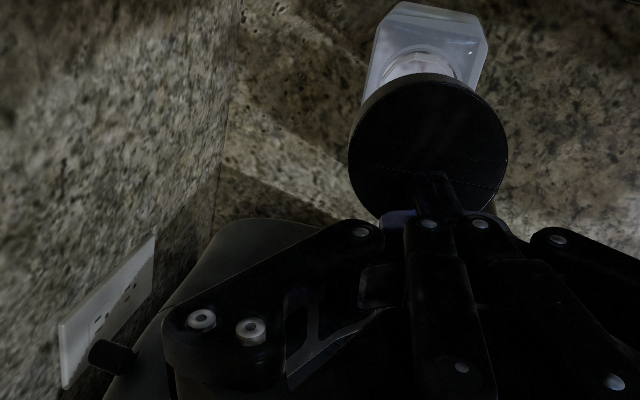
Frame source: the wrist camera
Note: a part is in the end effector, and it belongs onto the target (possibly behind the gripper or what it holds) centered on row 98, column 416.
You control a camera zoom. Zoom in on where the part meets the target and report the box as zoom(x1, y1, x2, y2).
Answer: zoom(240, 0, 610, 370)
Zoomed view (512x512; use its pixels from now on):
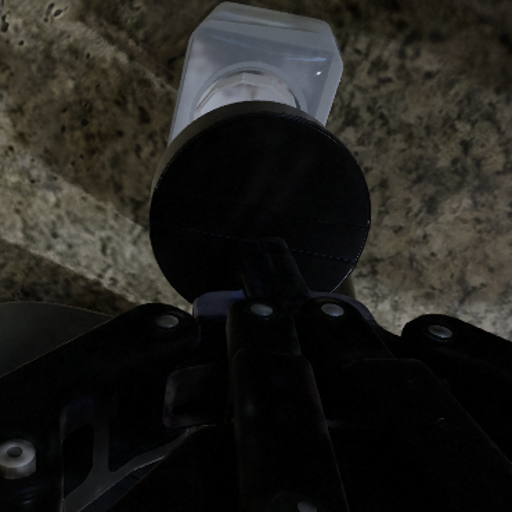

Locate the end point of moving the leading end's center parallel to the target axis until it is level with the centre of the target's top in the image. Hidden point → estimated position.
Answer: (266, 101)

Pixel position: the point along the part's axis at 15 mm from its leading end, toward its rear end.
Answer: (255, 218)

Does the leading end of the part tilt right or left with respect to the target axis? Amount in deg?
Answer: 9° left

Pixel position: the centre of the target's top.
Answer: (243, 135)

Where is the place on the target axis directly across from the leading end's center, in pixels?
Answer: (215, 249)

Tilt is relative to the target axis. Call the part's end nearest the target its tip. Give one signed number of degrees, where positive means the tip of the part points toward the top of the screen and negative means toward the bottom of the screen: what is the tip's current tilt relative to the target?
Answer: -4

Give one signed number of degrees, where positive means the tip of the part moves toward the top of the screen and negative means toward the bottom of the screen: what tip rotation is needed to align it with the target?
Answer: 4

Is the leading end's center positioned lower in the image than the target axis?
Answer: No

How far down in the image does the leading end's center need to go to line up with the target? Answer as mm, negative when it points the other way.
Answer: 15.9

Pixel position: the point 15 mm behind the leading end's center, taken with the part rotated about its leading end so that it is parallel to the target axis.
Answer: (245, 221)

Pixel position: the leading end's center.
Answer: (249, 201)

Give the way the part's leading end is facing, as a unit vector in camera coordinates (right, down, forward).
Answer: [0.08, -0.40, 0.91]

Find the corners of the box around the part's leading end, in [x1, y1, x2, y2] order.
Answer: [150, 100, 350, 291]

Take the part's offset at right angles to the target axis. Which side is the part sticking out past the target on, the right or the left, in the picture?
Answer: right

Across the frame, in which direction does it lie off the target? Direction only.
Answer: right

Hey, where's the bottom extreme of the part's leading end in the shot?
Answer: (240, 291)
